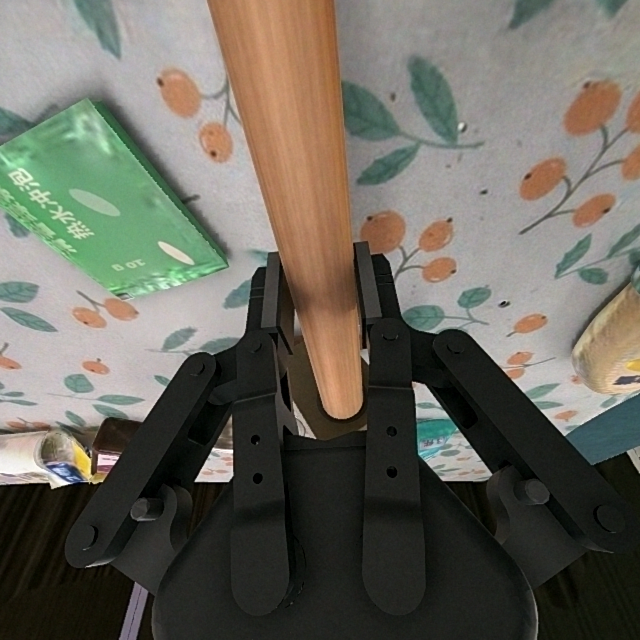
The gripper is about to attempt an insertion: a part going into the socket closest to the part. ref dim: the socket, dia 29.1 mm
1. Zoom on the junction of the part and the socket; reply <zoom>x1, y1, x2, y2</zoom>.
<zoom>260, 330, 410, 480</zoom>
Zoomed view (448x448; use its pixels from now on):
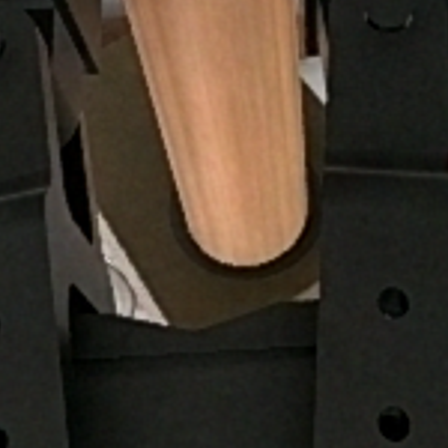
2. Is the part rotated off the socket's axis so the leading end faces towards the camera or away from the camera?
Towards
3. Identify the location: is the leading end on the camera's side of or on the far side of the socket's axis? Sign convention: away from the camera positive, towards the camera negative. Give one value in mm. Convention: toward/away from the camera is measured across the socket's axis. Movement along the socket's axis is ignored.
-2.7
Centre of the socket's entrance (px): (246, 203)
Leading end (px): (246, 209)
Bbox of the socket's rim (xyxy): [181, 145, 312, 266]
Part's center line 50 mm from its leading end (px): (222, 77)
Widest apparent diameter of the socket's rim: 131 px
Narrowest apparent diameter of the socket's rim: 121 px
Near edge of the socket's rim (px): (257, 266)
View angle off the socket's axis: 26 degrees
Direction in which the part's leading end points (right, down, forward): [0.14, 0.66, 0.74]
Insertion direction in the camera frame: [0.13, 0.64, 0.76]
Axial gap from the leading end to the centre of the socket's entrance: 2.8 mm
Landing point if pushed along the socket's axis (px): (247, 214)
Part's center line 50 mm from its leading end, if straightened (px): (223, 84)
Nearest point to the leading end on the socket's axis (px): (245, 197)
